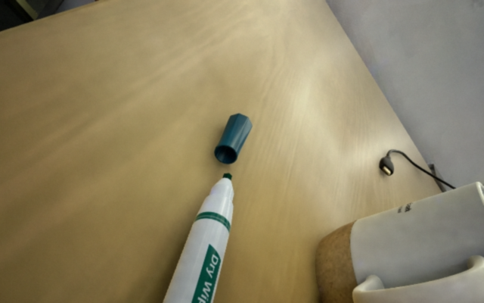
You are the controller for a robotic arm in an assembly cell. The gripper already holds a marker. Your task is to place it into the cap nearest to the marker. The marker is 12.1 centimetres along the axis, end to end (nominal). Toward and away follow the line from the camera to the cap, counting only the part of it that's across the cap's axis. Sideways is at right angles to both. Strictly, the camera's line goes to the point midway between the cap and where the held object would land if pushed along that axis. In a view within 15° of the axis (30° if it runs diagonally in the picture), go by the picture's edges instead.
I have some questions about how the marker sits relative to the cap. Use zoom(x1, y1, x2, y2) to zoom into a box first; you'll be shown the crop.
zoom(180, 110, 280, 210)
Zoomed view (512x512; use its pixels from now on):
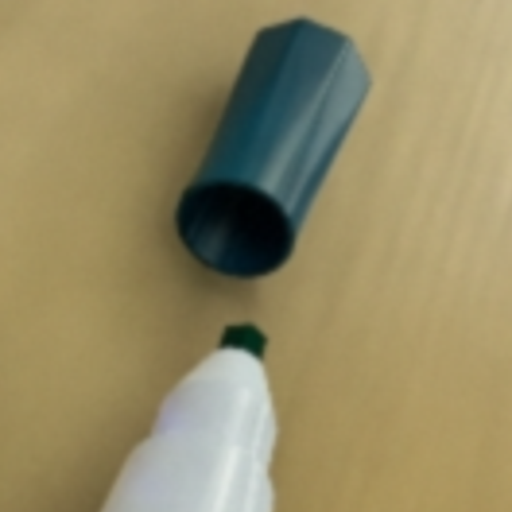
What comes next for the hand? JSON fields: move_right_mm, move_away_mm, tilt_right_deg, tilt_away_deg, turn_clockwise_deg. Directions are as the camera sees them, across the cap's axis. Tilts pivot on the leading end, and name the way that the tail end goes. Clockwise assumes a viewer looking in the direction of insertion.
{"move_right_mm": -5.4, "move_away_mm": 0.0, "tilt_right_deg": -4, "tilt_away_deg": 1, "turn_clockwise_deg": 0}
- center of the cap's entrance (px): (234, 229)
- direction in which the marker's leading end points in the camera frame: [0.17, -0.60, 0.78]
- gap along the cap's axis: 15 mm
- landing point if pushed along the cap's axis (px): (277, 248)
